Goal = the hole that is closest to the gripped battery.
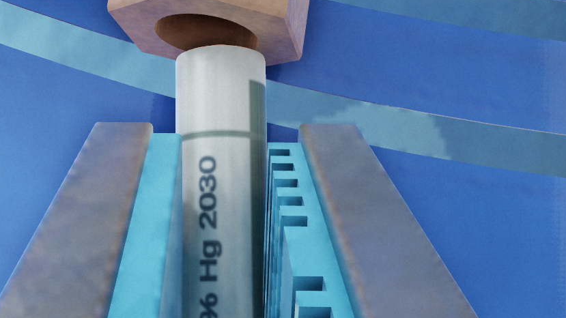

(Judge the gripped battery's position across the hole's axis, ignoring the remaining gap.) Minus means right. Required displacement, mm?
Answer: 1.8 mm
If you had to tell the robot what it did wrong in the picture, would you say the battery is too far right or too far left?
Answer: I'd say it's too far right.
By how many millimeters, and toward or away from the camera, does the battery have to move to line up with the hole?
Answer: 1.7 mm toward the camera.
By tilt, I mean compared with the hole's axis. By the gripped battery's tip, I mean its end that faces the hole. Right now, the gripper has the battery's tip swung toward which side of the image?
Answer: Left
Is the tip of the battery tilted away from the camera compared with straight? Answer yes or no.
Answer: no
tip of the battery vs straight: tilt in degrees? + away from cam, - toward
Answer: -3°
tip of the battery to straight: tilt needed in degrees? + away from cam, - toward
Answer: +3°
